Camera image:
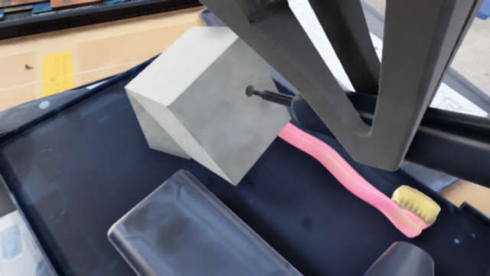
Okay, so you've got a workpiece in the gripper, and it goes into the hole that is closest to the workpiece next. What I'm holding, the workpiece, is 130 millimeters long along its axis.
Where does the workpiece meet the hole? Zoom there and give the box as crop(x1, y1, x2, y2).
crop(210, 40, 310, 140)
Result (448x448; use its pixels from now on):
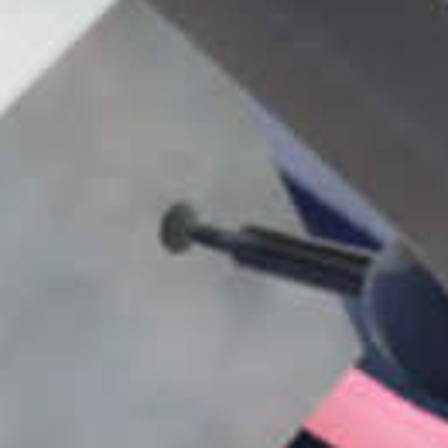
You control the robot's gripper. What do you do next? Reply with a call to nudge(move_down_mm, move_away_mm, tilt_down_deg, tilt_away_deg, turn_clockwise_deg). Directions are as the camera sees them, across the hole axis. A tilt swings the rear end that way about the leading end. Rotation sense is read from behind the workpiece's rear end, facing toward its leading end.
nudge(-0.1, 0.0, 0, -1, 0)
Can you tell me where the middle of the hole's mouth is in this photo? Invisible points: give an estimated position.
[179, 228]
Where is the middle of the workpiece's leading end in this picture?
[185, 230]
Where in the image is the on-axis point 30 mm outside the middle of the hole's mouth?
[382, 278]
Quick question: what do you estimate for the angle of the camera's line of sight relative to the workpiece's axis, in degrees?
44°
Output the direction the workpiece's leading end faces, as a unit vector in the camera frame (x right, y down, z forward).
[-0.66, -0.29, 0.70]
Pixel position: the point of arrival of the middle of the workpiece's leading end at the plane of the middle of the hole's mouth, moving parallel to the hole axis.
[179, 229]
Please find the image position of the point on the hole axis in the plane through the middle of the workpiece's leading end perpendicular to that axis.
[186, 229]
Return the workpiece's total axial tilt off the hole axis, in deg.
1°
